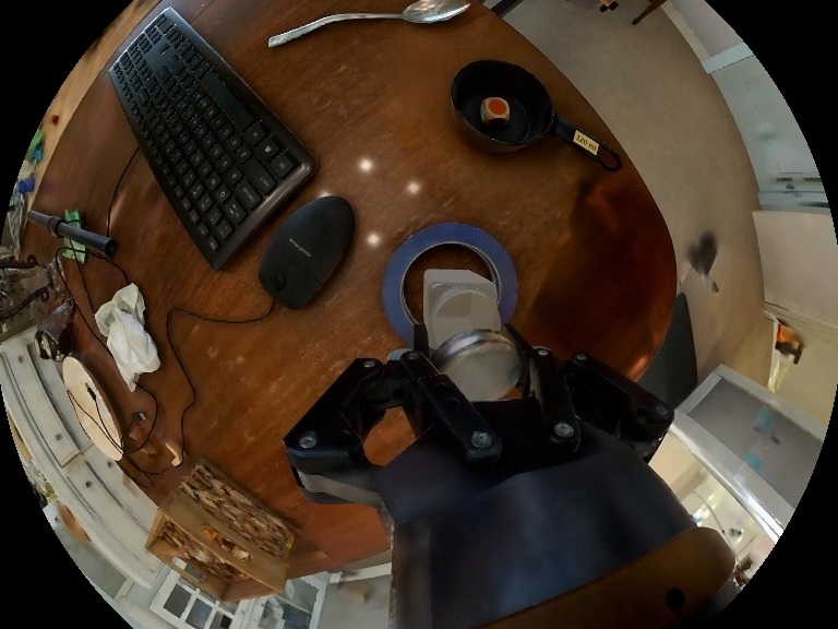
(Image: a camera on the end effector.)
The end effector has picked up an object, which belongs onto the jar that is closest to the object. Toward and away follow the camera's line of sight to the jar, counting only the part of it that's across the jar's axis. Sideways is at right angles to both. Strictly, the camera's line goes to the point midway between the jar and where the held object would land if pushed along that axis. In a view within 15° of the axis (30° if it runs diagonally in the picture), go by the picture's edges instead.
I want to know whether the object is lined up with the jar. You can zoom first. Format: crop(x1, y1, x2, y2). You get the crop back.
crop(360, 230, 540, 410)
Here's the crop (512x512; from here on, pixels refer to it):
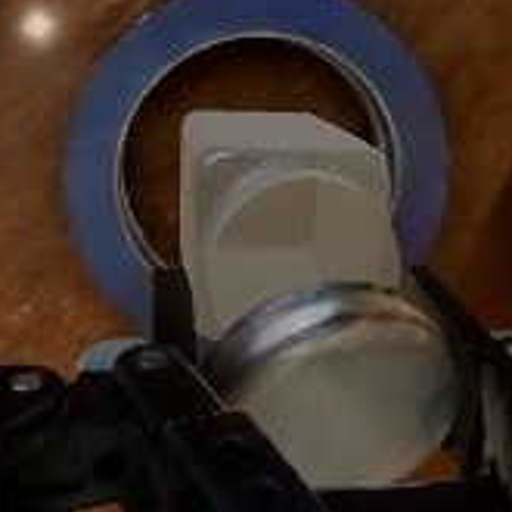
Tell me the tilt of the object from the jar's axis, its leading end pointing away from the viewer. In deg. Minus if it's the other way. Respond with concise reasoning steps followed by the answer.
Leading end at [323, 383]
10 mm back along its center line: [335, 425]
If it were straight, that would be at [333, 408]
The difference has a component of 17.6 px away from the viewer
At about 5.31 px/mm, that's 17.6 / 5.31 = 3.3 mm
Its back end leans asin(3.3 / 10) = 19° that way, so its leading end points toward the viewer
Final answer: -19
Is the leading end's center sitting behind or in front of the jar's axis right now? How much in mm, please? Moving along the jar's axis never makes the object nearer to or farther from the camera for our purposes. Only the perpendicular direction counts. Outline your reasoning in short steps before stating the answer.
Leading end at [323, 383], jar at [307, 276]
Gap along the axis ≈ 14.4 mm
Pushed straight on, it lands at [309, 353]
Its miss has a component of 69.8 px away from the viewer
Scale that way ≈ 4.97 px/mm
Offset = 69.8 / 4.97 = 14.0 mm
Final answer: 14.0 mm behind
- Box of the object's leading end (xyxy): [194, 279, 445, 469]
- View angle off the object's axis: 46°
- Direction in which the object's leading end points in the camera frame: [-0.07, -0.56, 0.83]
